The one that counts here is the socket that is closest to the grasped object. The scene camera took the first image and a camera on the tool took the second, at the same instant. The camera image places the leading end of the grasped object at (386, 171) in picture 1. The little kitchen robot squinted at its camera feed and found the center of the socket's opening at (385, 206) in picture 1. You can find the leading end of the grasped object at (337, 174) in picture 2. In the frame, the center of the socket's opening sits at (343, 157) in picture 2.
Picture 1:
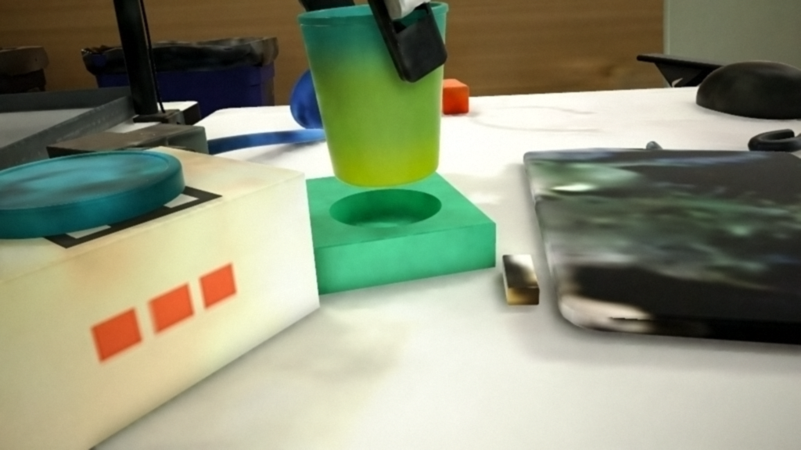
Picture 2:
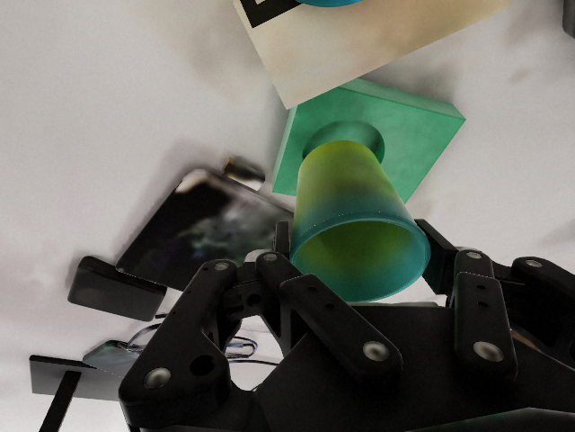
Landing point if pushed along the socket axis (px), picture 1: (388, 211)
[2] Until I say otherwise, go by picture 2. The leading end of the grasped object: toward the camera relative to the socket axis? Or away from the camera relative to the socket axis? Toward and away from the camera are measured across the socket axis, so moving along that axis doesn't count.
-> Toward
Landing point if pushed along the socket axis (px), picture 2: (333, 155)
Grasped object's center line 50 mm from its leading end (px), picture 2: (349, 229)
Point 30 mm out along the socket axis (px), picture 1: (381, 149)
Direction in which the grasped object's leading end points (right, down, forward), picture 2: [0.00, -0.69, 0.73]
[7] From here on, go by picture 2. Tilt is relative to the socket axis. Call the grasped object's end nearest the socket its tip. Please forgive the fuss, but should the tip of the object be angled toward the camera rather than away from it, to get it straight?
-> Yes
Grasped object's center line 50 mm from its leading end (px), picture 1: (377, 67)
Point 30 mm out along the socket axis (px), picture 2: (350, 184)
